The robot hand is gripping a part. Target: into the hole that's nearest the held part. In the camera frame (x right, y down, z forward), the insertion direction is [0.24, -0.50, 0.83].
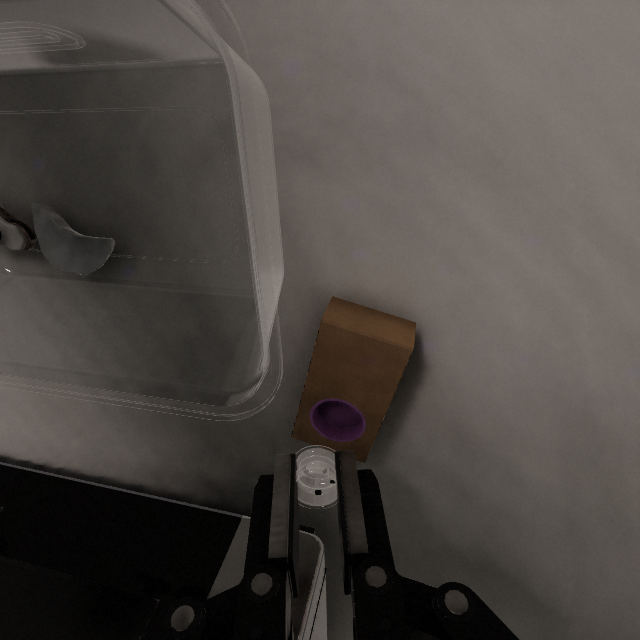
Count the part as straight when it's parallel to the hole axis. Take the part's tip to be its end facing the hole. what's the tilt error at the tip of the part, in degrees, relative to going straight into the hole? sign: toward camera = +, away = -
-6°
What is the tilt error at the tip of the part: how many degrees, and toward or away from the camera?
6° away from the camera
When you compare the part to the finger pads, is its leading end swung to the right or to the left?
right
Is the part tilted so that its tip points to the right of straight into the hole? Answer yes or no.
no
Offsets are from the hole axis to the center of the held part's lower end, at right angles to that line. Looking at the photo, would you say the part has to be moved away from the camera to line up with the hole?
Yes
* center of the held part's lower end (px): (318, 463)
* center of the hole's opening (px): (337, 420)
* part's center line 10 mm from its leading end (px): (316, 486)
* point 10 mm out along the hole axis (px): (332, 438)
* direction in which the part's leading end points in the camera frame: [0.05, -0.46, 0.89]
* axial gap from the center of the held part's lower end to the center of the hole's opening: 0.0259 m
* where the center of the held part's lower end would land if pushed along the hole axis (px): (333, 414)
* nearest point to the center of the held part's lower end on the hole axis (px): (322, 471)
